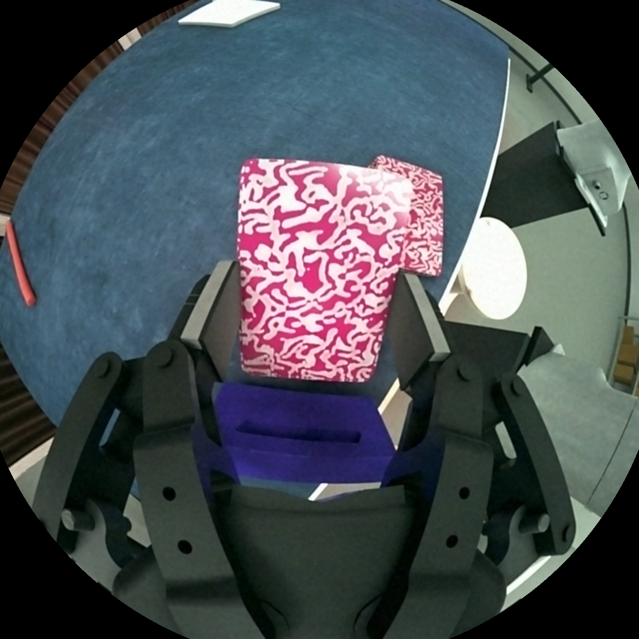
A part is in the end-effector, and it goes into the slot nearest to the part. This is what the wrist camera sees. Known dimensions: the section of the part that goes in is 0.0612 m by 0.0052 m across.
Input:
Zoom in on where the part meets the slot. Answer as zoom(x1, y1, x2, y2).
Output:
zoom(100, 120, 480, 500)
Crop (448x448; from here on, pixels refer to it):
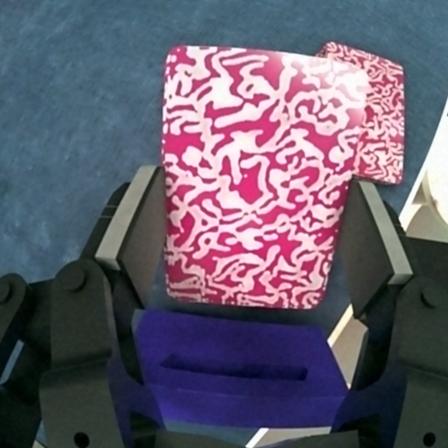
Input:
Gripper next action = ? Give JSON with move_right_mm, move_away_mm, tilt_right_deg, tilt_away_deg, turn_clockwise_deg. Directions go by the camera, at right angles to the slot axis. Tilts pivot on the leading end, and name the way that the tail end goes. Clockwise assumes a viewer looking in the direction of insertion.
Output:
{"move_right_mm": 0.2, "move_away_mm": -4.5, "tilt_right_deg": 4, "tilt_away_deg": 11, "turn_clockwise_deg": 0}
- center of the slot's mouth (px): (236,369)
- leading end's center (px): (246,303)
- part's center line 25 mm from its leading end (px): (251,247)
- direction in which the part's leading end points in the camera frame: [-0.08, 0.89, 0.45]
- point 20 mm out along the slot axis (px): (242,334)
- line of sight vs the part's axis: 49°
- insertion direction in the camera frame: [-0.16, 0.95, 0.27]
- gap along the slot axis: 32.1 mm
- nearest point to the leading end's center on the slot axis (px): (246,309)
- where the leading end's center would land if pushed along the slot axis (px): (236,362)
